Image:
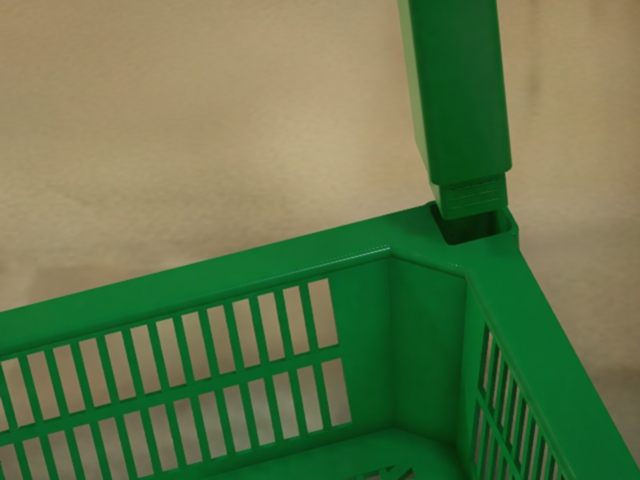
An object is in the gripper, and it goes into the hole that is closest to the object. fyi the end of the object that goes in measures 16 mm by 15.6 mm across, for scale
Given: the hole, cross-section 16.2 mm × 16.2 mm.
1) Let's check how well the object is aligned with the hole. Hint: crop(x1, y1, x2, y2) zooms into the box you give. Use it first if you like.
crop(300, 0, 630, 330)
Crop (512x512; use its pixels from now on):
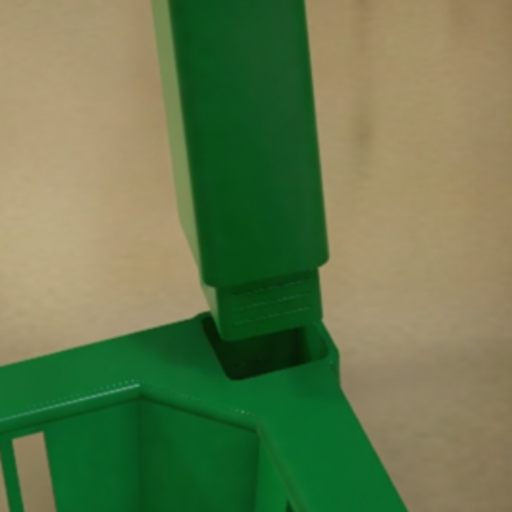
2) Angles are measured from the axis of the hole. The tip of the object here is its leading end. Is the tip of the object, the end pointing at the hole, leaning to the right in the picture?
Yes
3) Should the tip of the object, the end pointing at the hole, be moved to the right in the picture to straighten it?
No
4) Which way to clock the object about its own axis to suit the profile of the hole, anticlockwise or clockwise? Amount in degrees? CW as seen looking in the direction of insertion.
5° anticlockwise
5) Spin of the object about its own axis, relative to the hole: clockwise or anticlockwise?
clockwise
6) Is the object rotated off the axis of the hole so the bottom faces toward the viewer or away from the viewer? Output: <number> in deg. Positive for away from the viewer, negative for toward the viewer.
-3
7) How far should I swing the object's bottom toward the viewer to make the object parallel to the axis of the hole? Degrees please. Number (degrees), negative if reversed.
-3
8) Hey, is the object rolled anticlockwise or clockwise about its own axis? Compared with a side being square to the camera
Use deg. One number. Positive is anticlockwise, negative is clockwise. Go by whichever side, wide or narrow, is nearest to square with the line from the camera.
+10
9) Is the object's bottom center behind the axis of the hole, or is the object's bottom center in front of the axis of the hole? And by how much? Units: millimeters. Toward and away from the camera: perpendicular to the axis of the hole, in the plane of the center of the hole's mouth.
2.9 mm in front
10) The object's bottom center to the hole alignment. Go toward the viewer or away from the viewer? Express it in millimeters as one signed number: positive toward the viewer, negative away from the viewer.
-2.9
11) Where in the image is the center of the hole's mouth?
(264, 337)
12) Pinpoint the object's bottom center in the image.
(262, 303)
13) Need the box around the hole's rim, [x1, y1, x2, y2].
[197, 293, 332, 382]
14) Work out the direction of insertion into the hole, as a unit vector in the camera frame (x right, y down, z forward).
[0.10, 0.76, 0.64]
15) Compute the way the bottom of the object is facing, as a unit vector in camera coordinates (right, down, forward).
[0.13, 0.80, 0.59]
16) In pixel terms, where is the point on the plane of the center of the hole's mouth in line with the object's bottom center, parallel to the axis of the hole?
(265, 349)
